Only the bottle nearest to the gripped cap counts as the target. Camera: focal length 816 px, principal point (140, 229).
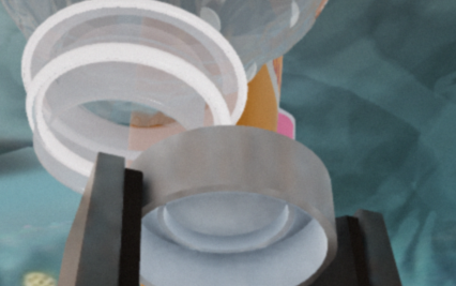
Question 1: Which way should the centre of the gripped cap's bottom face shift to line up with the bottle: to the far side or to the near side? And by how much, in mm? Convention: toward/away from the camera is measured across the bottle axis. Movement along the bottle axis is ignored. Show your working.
Leading end at (225, 190), bottle at (121, 153)
Gap along the axis ≈ 3.5 mm
Pushed straight on, it lands at (226, 174)
Its miss has a component of 7.1 px to the far side
Scale that way ≈ 3.71 px/mm
Offset = 7.1 / 3.71 = 1.9 mm
Final answer: 1.9 mm to the near side

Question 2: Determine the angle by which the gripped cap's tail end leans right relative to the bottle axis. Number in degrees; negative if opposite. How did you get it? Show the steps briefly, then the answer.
Leading end at (225, 190)
10 mm back along its center line: (225, 241)
If it were straight, that would be at (220, 241)
The difference has a component of 4.9 px right
At about 6.33 px/mm, that's 4.9 / 6.33 = 0.8 mm
Its tail end leans asin(0.8 / 10) = 5° that way, so its leading end points left
Final answer: 5

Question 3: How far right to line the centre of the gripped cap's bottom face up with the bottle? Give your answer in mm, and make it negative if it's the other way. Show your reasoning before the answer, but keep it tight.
Leading end at (225, 190), bottle at (121, 153)
Gap along the axis ≈ 3.5 mm
Pushed straight on, it lands at (226, 174)
Its miss has a component of 106.3 px right
Scale that way ≈ 5.99 px/mm
Offset = 106.3 / 5.99 = 17.7 mm
Final answer: -17.7

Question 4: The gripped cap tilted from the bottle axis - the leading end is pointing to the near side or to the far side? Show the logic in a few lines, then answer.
Leading end at (225, 190)
10 mm back along its center line: (225, 241)
If it were straight, that would be at (220, 241)
The difference has a component of 1.0 px to the near side
At about 3.47 px/mm, that's 1.0 / 3.47 = 0.3 mm
Its tail end leans asin(0.3 / 10) = 2° that way, so its leading end points to the far side
Final answer: far side
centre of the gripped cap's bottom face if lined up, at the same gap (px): (118, 170)
